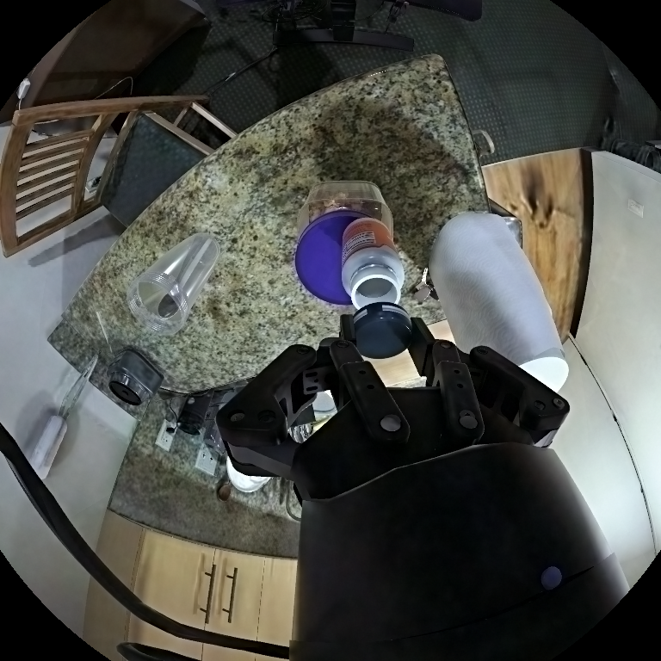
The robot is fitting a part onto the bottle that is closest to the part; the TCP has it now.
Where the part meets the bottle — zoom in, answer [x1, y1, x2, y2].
[330, 240, 440, 350]
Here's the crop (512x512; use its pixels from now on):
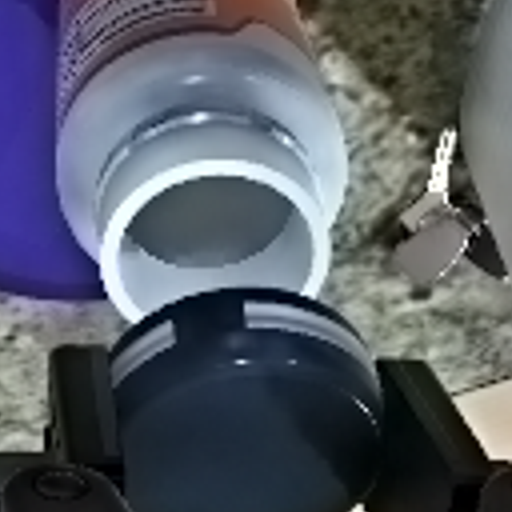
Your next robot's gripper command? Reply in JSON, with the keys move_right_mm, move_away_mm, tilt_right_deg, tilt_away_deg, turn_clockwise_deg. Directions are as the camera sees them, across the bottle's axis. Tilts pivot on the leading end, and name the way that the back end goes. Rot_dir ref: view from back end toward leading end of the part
{"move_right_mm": 0.0, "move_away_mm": 0.0, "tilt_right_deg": -1, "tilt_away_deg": -5, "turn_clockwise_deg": 0}
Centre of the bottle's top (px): (216, 259)
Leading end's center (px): (234, 391)
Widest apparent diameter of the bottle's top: 232 px
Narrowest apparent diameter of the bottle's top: 187 px
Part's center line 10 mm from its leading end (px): (242, 445)
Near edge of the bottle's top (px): (201, 160)
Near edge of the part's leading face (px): (220, 286)
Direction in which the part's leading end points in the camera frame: [0.02, -0.73, 0.68]
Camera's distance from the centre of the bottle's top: 19.9 cm
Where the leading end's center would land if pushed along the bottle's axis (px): (216, 259)
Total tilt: 5°
